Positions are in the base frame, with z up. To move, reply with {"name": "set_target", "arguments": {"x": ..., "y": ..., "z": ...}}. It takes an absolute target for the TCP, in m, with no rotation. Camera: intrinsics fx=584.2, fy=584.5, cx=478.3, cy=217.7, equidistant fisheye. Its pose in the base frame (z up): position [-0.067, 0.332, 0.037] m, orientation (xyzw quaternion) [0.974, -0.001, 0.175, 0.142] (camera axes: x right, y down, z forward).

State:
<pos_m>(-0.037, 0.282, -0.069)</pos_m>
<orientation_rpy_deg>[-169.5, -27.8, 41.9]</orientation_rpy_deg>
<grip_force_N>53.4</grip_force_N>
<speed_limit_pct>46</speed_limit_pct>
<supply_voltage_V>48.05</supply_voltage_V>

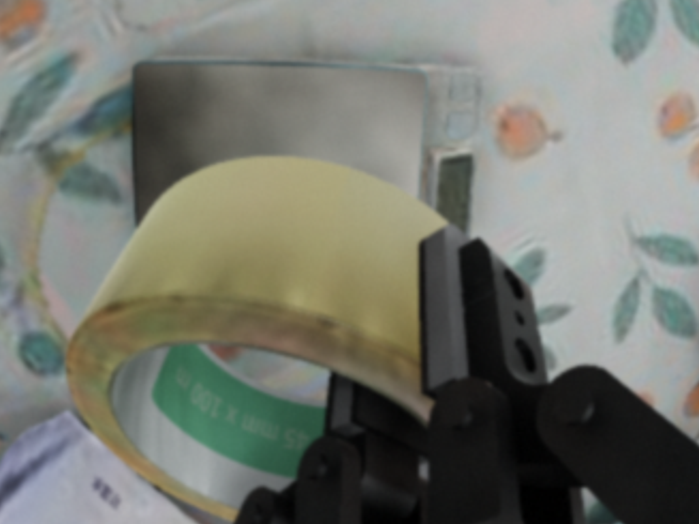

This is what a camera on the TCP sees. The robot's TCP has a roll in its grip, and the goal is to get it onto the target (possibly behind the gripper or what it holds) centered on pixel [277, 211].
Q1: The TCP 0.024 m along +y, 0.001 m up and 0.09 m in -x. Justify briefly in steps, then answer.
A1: Now at (-0.037, 0.282, -0.069)
Move by (-0.090, 0.024, 0.001)
x: -0.037 - 0.090 = -0.127
y: 0.282 + 0.024 = 0.306
z: -0.069 + 0.001 = -0.068
Final answer: {"name": "set_target", "arguments": {"x": -0.127, "y": 0.306, "z": -0.068}}

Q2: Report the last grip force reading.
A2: 53.4 N
